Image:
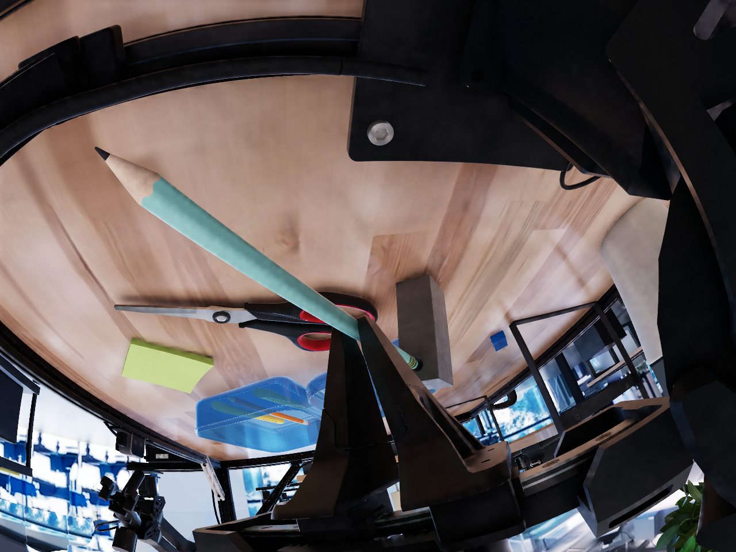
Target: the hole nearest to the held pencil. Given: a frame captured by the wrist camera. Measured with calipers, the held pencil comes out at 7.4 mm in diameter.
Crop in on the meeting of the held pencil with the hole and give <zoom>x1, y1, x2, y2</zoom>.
<zoom>360, 300, 460, 400</zoom>
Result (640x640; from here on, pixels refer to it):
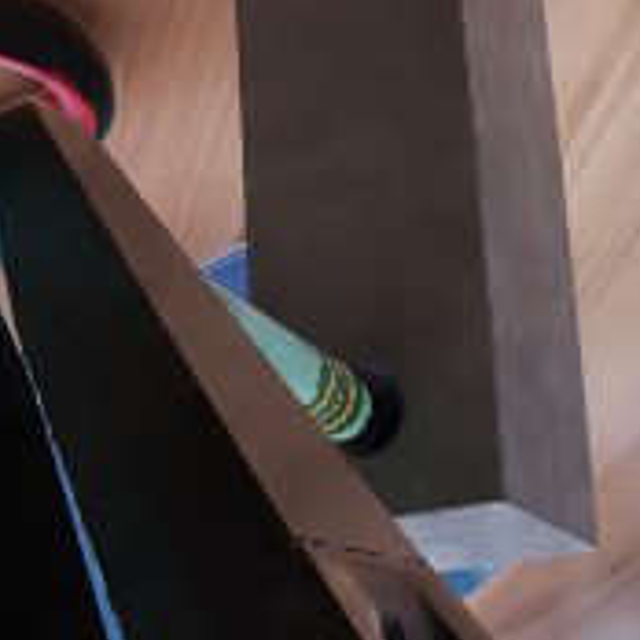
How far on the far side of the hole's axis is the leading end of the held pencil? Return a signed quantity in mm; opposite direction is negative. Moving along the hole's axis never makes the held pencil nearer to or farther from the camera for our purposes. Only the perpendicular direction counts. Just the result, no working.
+0.5
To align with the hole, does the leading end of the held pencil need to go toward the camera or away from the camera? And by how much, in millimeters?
0.5 mm toward
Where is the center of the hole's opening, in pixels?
(356, 410)
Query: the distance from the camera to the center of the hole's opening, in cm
20.5 cm
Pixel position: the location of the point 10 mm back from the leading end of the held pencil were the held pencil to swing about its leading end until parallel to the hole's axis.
(304, 388)
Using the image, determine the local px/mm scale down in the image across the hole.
10.1
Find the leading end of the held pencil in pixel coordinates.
(343, 409)
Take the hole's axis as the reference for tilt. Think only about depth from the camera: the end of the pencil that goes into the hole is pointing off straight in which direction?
Away from the camera
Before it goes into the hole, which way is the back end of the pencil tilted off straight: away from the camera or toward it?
The back end is tilted 6° toward the camera.
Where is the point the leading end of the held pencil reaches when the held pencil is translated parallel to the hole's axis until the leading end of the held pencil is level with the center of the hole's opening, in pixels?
(349, 413)
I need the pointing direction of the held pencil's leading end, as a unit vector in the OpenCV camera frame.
[0.41, 0.41, 0.81]
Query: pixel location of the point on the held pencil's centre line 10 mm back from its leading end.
(313, 392)
